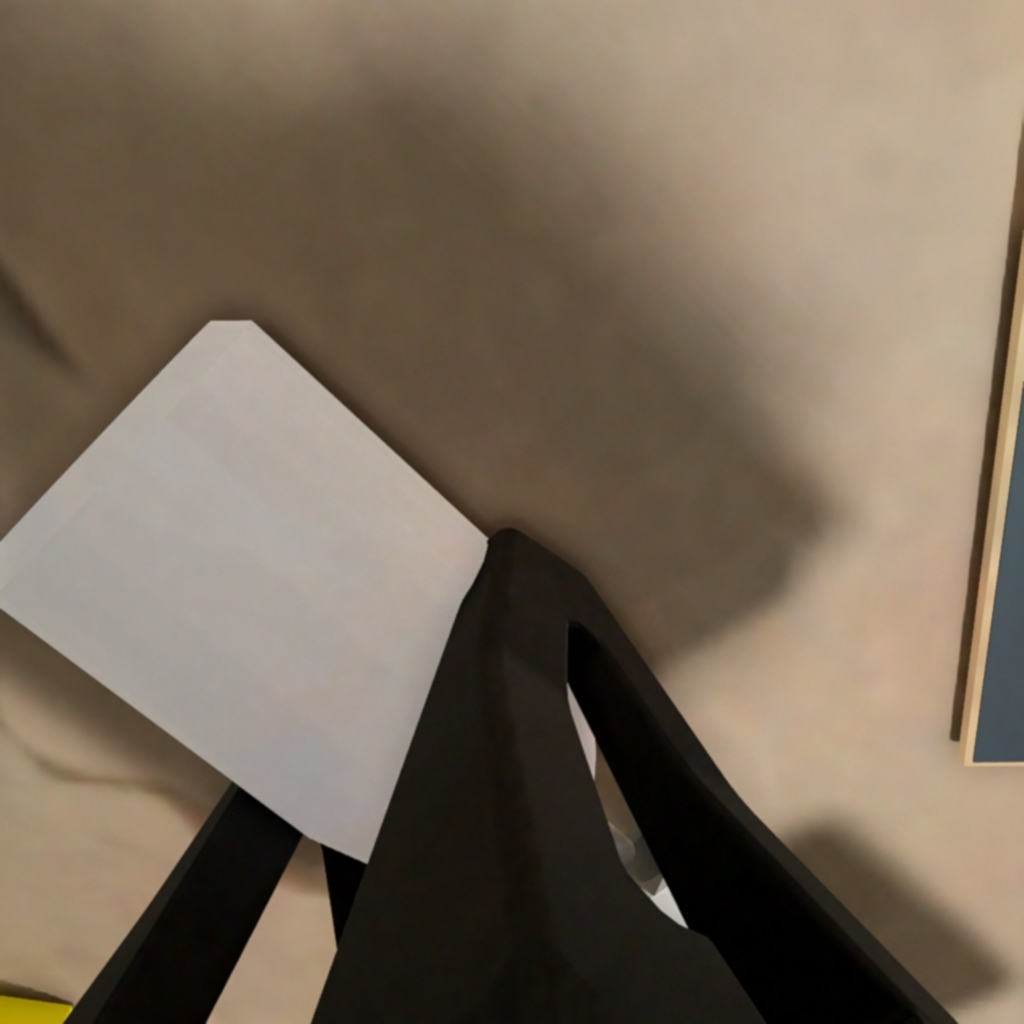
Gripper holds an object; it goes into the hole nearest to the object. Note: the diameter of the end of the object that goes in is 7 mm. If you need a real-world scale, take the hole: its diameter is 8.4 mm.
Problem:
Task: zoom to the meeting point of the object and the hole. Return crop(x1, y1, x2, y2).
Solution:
crop(500, 760, 710, 970)
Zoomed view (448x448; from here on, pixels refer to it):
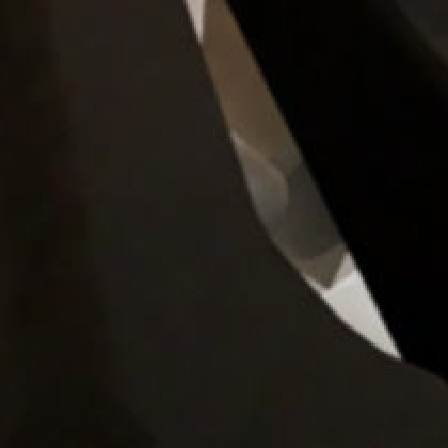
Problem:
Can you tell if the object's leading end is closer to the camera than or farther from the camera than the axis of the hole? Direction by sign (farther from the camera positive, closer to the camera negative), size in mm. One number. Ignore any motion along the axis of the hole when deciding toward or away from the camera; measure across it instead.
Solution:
+4
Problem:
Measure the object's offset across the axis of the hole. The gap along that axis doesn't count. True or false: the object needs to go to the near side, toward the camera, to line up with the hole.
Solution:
True
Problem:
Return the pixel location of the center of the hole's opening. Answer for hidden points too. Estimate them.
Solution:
(322, 197)
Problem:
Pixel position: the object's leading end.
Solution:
(243, 219)
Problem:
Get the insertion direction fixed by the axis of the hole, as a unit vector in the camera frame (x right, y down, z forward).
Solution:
[0.69, 0.66, 0.30]
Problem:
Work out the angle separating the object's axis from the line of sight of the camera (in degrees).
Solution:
56.2 degrees
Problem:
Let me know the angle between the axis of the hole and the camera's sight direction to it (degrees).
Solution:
55.3 degrees
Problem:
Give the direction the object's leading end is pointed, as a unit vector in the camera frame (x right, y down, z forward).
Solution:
[0.69, 0.65, 0.30]
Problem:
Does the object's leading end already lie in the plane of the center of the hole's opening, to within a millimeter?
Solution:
yes
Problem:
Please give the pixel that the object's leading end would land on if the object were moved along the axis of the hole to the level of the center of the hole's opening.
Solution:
(249, 224)
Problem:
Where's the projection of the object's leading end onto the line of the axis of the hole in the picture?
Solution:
(316, 192)
